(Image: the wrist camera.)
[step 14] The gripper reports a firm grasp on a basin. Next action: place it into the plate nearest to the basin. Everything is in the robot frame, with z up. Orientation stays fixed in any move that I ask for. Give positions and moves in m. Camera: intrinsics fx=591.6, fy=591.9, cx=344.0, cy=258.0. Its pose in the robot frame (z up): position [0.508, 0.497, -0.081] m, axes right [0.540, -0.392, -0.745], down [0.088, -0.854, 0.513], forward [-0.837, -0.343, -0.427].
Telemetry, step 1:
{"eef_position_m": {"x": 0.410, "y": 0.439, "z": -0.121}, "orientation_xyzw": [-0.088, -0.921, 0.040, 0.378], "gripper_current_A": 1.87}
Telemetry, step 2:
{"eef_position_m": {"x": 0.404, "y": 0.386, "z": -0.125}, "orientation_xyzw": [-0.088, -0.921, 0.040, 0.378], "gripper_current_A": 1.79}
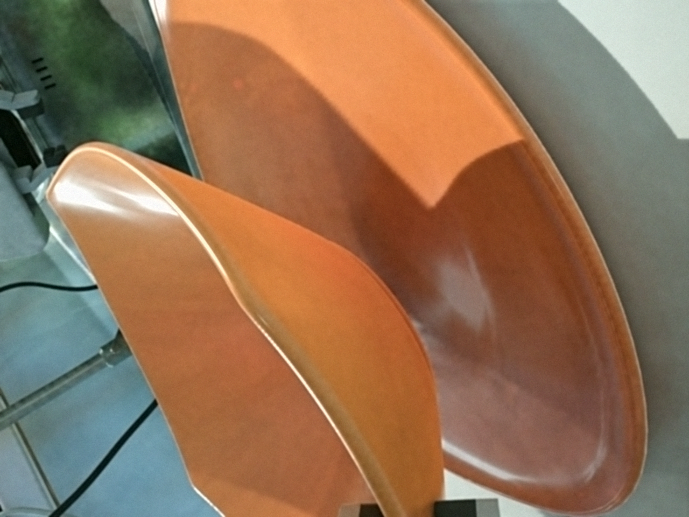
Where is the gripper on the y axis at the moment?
0.386
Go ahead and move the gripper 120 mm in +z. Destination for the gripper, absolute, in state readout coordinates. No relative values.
{"x": 0.404, "y": 0.386, "z": -0.005}
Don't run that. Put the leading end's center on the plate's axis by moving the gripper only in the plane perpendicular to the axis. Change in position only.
{"x": -0.017, "y": 0.026, "z": 0.000}
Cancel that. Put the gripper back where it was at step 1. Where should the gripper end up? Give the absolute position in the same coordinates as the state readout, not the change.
{"x": 0.410, "y": 0.439, "z": -0.121}
